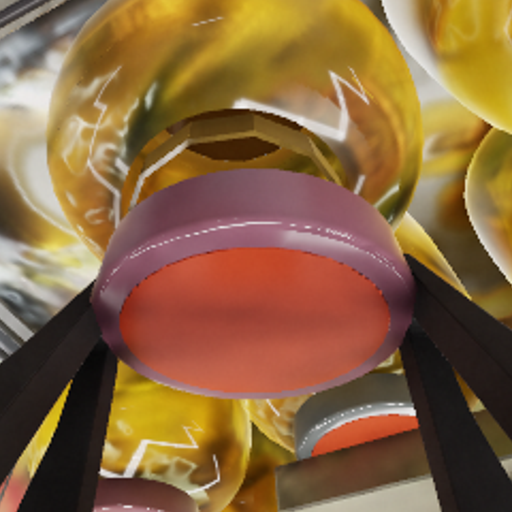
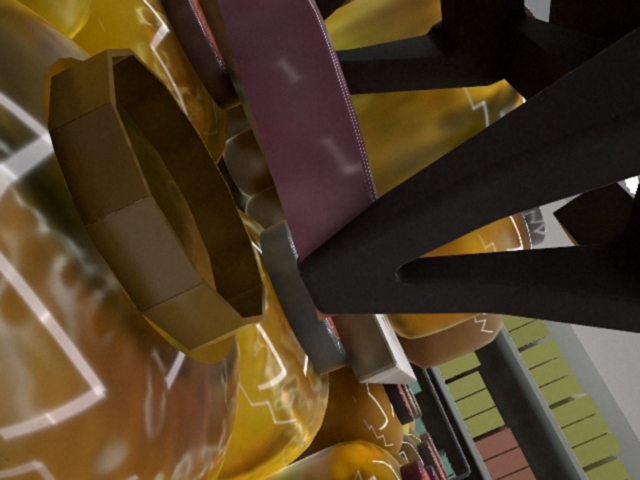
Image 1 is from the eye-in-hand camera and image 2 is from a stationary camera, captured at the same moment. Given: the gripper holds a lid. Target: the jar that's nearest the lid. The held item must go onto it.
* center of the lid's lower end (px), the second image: (268, 159)
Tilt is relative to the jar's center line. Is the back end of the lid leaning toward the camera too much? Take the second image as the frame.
No
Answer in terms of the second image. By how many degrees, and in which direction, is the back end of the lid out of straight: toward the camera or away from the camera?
5°, away from the camera
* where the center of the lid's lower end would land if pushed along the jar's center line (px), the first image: (249, 242)
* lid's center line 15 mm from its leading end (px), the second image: (334, 139)
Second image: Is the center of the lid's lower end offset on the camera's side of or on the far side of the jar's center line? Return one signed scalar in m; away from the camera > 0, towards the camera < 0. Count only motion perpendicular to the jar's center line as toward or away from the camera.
0.0044
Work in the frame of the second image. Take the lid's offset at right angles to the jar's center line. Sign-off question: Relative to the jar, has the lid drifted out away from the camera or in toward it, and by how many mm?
Out away from the camera, 4.4 mm
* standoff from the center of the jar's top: 0.0152 m
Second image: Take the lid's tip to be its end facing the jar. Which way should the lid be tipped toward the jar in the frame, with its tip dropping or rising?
dropping
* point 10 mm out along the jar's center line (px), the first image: (239, 257)
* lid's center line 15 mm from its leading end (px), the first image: (254, 335)
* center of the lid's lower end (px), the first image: (252, 280)
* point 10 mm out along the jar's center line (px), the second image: (242, 167)
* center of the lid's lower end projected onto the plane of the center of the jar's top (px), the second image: (205, 190)
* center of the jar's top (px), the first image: (238, 234)
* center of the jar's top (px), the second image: (199, 188)
